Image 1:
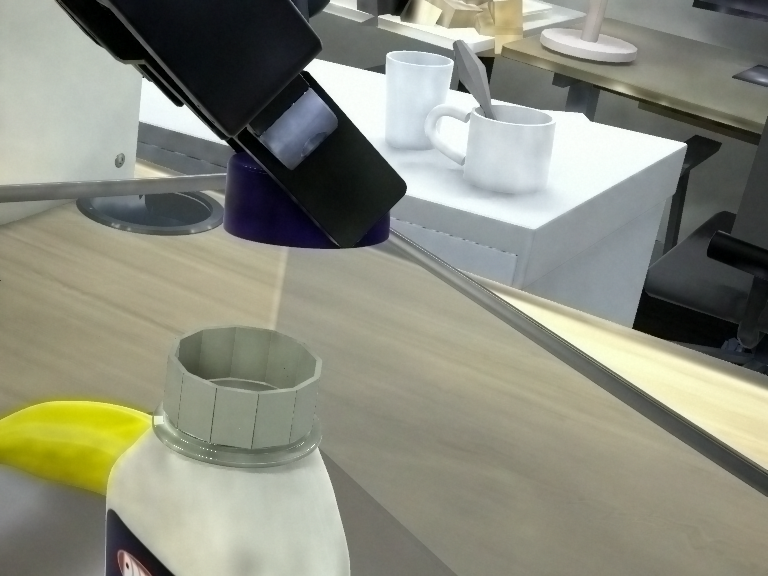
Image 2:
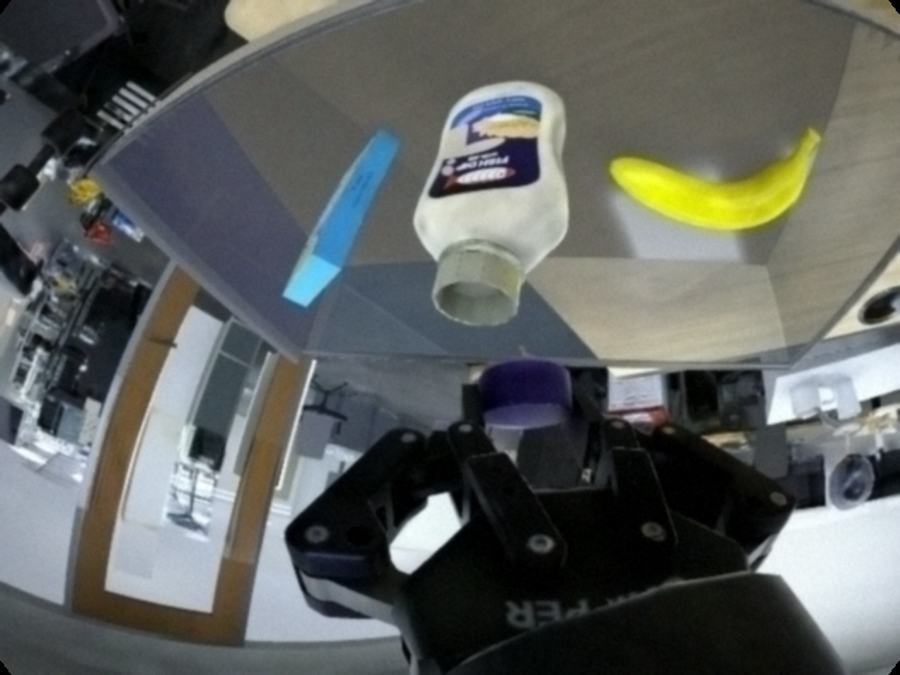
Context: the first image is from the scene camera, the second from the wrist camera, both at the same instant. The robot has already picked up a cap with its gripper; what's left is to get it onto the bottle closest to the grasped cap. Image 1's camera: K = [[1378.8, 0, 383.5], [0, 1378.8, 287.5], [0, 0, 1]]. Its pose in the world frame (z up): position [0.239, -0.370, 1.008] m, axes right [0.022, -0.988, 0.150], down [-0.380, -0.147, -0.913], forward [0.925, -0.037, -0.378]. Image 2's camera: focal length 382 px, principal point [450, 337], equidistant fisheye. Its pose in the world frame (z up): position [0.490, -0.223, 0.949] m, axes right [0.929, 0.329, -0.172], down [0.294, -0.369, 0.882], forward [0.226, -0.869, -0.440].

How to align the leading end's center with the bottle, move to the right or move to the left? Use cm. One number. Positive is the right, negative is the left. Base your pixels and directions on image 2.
-2.43
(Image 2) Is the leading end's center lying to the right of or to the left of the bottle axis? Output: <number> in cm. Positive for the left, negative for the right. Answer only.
-2.43
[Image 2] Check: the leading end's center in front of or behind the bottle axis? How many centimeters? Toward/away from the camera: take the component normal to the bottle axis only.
behind, 1.99 cm
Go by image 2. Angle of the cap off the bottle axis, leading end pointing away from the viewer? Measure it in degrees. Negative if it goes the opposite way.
1
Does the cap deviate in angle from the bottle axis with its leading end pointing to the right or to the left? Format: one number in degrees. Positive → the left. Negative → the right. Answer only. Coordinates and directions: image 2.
9
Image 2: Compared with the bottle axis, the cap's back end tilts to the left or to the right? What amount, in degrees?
right, 9°
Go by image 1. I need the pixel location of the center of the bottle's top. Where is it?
[246, 357]
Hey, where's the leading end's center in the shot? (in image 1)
[305, 231]
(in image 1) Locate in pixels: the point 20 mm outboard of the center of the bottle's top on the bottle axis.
[256, 279]
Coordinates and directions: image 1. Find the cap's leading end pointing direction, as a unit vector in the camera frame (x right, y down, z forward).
[-0.08, 0.97, 0.24]
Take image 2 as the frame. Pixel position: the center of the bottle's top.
[474, 305]
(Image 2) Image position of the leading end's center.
[522, 378]
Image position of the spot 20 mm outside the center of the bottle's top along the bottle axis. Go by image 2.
[467, 348]
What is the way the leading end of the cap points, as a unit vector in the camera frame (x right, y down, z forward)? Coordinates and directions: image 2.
[0.01, -0.89, 0.46]
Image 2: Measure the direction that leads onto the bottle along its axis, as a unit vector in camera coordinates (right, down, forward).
[0.17, -0.88, 0.44]
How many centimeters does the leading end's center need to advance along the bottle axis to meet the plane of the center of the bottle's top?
2.20 cm
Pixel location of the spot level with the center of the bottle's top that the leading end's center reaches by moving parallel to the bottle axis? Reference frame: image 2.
[527, 334]
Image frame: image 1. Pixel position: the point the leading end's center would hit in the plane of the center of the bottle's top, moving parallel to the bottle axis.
[294, 311]
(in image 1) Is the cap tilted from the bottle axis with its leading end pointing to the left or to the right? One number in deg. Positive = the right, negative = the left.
4
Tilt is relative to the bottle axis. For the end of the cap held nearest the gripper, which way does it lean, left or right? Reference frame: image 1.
left
